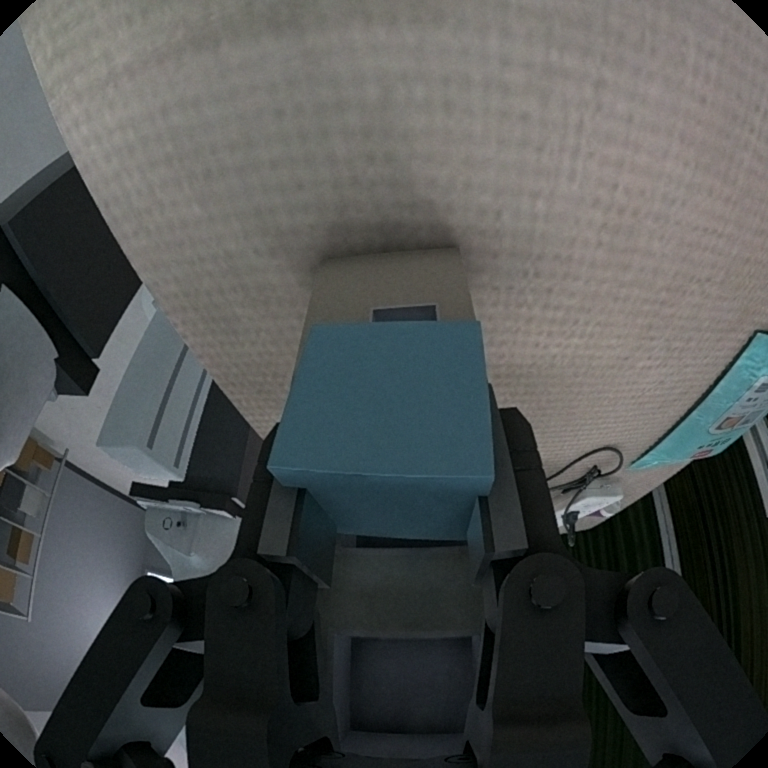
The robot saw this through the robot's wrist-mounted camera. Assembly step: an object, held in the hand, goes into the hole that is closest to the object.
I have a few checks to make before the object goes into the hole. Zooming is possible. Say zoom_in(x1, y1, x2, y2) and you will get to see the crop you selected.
zoom_in(290, 370, 560, 640)
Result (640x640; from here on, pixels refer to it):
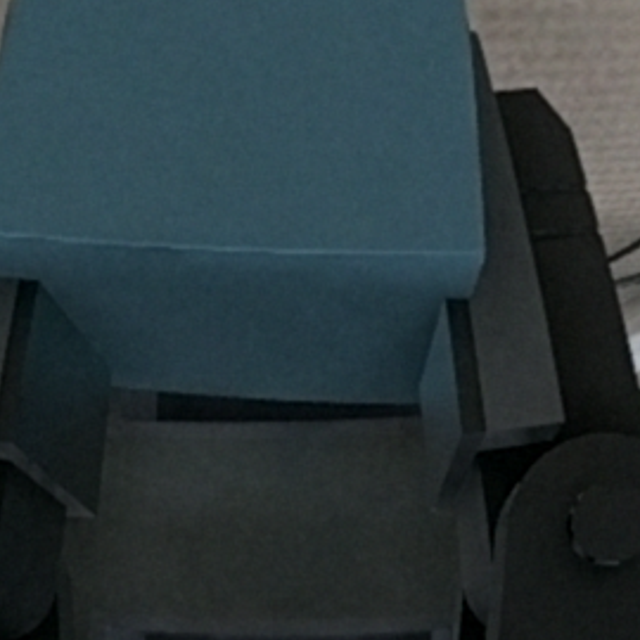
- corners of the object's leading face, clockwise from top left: (134, 111), (430, 115), (434, 404), (81, 383)
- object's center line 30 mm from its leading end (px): (235, 79)

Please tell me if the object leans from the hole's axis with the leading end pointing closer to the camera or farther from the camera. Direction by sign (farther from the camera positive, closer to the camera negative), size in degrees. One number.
-5

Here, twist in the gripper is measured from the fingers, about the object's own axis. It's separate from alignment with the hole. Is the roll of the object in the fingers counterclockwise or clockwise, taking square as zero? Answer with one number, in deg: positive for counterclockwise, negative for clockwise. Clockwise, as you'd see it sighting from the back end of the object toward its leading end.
-5

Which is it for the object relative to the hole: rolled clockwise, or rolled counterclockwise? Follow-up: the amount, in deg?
clockwise, 4°

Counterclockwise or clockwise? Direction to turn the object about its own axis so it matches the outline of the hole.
counterclockwise
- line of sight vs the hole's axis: 19°

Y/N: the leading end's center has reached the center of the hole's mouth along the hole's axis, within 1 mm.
no
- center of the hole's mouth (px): (277, 276)
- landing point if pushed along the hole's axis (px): (275, 275)
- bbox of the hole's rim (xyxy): [116, 137, 442, 420]
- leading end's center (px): (268, 245)
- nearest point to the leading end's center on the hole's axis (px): (269, 246)
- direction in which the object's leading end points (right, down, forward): [0.13, 0.64, 0.76]
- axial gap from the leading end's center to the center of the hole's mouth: 10 mm
